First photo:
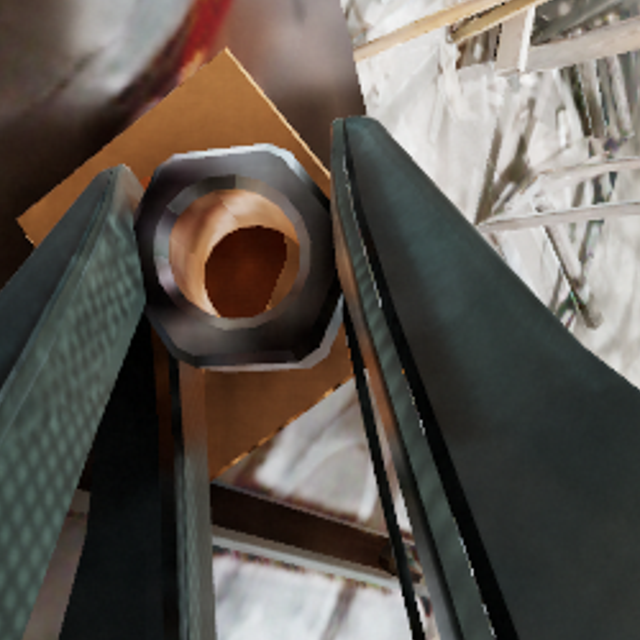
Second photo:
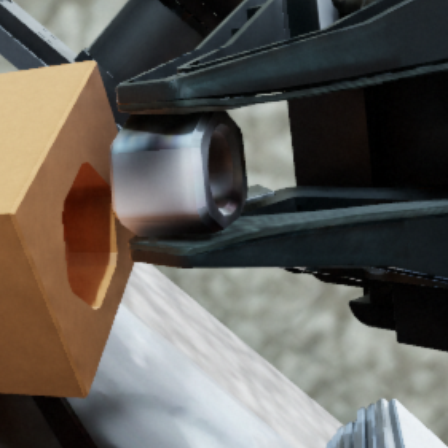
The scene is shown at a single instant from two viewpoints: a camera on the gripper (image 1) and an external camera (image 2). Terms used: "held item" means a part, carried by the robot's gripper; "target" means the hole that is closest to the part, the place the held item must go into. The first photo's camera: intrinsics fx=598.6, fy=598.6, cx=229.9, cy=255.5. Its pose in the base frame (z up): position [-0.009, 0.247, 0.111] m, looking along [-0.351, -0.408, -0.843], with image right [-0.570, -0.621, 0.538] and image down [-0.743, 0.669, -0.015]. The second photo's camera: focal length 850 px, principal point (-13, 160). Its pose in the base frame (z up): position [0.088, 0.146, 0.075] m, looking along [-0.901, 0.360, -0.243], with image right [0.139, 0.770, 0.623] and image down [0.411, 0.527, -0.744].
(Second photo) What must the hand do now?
Tilt the part's rear end 7.2° further from the camera, pivoting on its leading end. Move the part 10 mm toward the bottom of the picture and 4 mm nearer to the camera. Then push it straight in.

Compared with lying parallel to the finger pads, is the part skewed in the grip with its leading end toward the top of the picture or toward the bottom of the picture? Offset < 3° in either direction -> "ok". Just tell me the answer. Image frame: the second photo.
ok
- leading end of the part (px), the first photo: (258, 279)
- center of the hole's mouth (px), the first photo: (192, 255)
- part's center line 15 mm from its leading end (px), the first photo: (231, 250)
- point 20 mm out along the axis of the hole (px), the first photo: (140, 236)
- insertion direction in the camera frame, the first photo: [0.20, 0.09, 0.98]
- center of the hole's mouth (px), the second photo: (91, 235)
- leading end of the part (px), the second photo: (136, 174)
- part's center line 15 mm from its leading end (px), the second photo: (221, 169)
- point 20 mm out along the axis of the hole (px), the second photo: (209, 230)
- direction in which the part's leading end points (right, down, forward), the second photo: [-0.80, 0.07, 0.59]
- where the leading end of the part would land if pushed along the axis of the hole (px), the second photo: (96, 177)
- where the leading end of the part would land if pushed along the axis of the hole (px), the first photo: (267, 283)

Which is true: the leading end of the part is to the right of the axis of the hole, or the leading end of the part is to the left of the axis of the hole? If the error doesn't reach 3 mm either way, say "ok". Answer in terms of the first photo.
right

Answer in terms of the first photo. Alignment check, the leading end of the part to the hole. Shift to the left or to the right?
left
